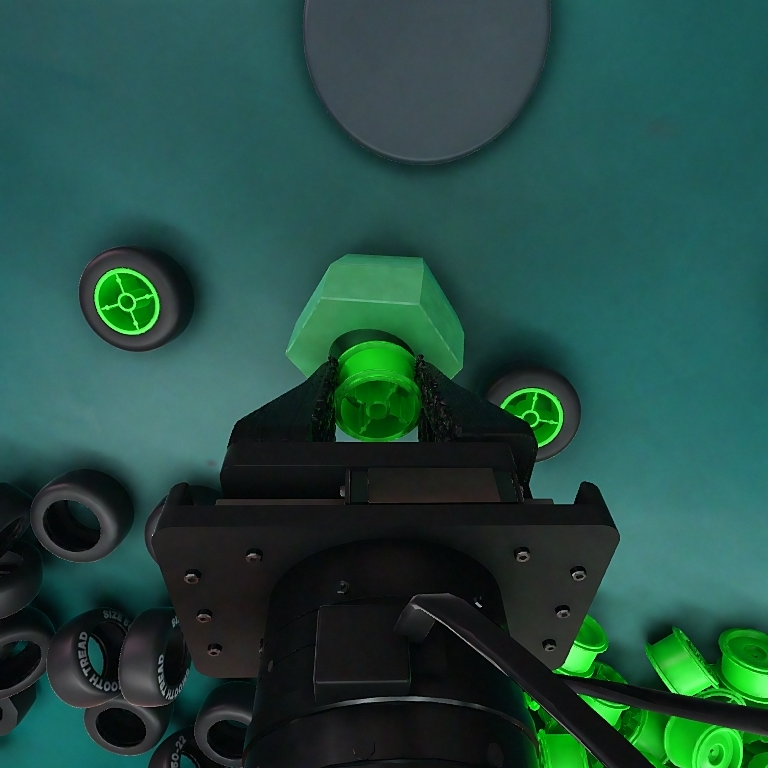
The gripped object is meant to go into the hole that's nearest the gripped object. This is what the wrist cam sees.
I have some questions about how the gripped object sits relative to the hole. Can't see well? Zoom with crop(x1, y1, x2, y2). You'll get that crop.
crop(300, 300, 460, 460)
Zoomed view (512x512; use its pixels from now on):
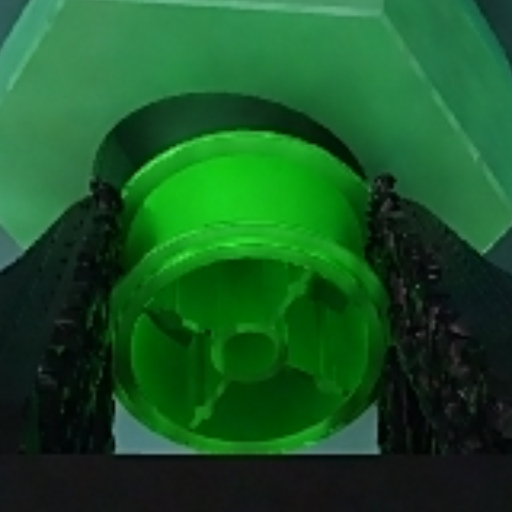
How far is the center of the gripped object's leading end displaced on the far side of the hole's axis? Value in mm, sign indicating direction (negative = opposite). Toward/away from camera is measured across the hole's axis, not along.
-0.4
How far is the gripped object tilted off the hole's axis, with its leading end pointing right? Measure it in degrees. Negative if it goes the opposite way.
-8
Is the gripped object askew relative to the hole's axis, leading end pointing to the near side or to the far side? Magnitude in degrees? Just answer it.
12° to the far side
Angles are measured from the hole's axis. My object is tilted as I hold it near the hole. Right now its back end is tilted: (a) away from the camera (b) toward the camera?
b
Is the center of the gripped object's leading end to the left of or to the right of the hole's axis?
Right
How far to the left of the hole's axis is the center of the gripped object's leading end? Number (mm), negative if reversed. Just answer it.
-2.6
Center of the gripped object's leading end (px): (244,241)
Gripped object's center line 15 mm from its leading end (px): (247,317)
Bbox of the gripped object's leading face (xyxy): [105, 124, 381, 348]
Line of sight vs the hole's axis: 46°
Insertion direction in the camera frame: [0.13, -0.73, 0.67]
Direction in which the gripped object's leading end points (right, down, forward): [-0.04, -0.60, 0.80]
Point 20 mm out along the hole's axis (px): (207,317)
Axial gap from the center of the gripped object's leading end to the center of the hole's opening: 7.3 mm
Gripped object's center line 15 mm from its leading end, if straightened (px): (226,334)
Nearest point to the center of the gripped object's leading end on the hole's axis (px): (223,240)
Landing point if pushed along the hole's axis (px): (251,200)
